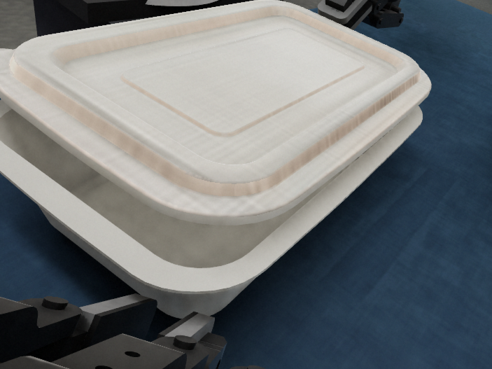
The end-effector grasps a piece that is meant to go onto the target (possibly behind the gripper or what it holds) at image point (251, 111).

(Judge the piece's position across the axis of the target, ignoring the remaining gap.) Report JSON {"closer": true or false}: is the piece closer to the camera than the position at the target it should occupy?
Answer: {"closer": false}
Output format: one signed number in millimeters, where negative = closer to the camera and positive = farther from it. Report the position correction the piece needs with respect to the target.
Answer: -13
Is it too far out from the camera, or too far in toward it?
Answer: Too far out from the camera, 13 mm.
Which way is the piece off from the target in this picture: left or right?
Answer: right
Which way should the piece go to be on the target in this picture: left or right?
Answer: left
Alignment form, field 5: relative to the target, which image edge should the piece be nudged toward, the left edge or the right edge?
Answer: Left edge
